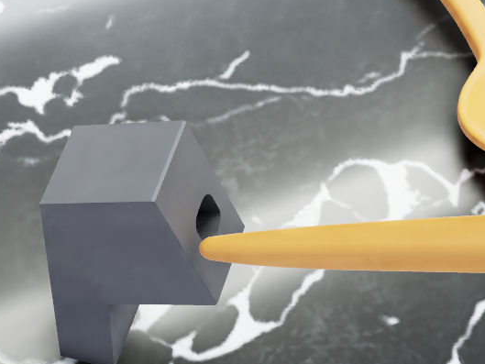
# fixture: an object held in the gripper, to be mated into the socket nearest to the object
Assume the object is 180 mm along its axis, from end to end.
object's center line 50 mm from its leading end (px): [437, 243]
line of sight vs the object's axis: 53.6 degrees
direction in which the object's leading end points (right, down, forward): [-0.79, -0.01, 0.61]
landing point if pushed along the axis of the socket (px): [191, 248]
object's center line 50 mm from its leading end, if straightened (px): [454, 246]
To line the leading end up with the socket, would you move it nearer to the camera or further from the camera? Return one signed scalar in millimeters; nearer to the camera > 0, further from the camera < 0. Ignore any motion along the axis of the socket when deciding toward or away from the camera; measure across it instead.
-7
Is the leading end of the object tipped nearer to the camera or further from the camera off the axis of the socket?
further
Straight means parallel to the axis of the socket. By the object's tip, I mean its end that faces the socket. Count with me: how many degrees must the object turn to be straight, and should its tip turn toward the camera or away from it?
8.1 degrees, toward the camera.
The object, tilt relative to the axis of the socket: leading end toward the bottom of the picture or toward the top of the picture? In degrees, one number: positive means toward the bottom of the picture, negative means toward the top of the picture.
0.6
